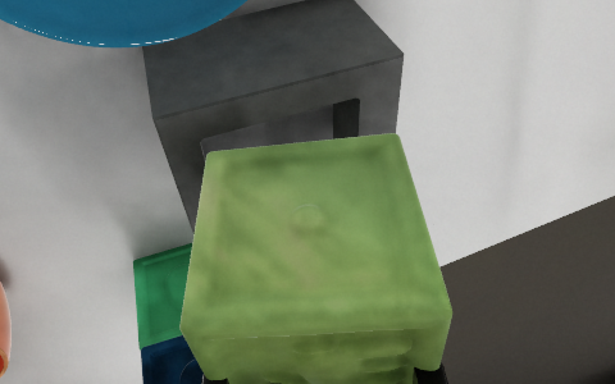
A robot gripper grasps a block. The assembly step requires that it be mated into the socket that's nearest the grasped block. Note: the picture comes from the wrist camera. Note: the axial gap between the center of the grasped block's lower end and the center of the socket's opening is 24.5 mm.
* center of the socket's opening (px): (287, 173)
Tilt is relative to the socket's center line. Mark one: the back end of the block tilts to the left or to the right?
left
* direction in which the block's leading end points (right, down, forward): [0.03, -0.66, 0.75]
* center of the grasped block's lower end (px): (307, 201)
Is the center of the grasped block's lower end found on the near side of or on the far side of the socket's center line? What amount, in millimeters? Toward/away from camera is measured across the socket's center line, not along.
near side, 12 mm
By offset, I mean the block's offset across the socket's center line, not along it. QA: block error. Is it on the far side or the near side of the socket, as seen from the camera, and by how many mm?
Near side, 12 mm
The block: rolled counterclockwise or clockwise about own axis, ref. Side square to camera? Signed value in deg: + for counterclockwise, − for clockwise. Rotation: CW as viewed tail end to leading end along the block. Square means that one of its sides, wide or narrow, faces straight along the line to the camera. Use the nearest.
2
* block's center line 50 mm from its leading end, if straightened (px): (376, 356)
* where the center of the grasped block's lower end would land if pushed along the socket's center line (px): (285, 150)
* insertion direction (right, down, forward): [-0.25, -0.63, 0.74]
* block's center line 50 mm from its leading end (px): (319, 364)
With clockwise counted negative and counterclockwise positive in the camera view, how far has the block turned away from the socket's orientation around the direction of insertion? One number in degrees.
+2°
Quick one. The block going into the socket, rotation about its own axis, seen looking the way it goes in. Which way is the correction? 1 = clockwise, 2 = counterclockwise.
1
